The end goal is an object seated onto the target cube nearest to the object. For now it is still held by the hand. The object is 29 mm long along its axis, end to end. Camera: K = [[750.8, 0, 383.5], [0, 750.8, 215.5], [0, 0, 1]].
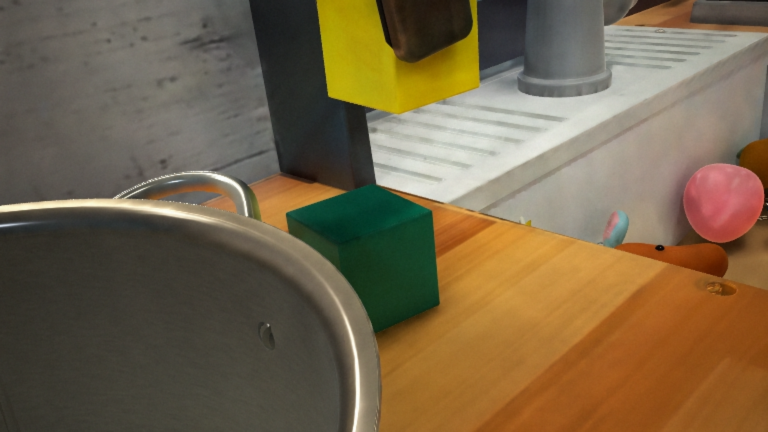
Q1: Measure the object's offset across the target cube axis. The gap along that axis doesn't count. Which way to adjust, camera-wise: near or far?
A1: Near.

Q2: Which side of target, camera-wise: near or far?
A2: Far.

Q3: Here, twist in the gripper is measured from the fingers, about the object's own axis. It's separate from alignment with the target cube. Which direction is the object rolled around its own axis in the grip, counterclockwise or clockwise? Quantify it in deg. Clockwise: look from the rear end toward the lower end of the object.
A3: 7° counterclockwise

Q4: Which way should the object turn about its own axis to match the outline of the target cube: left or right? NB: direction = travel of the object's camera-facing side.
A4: left

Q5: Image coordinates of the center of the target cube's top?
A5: x=357, y=211

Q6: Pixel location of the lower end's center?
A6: x=403, y=92

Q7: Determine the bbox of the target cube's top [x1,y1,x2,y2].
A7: [283, 182, 434, 245]

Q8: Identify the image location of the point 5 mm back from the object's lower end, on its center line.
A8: x=401, y=74

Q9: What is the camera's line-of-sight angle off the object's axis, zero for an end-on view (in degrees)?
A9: 75

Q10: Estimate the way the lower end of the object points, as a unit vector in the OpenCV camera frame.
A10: [0.09, 0.91, 0.41]

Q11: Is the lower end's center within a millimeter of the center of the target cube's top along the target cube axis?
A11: no

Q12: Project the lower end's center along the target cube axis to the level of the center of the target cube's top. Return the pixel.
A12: x=412, y=192

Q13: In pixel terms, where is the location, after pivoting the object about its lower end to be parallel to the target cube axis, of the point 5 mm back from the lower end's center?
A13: x=401, y=74
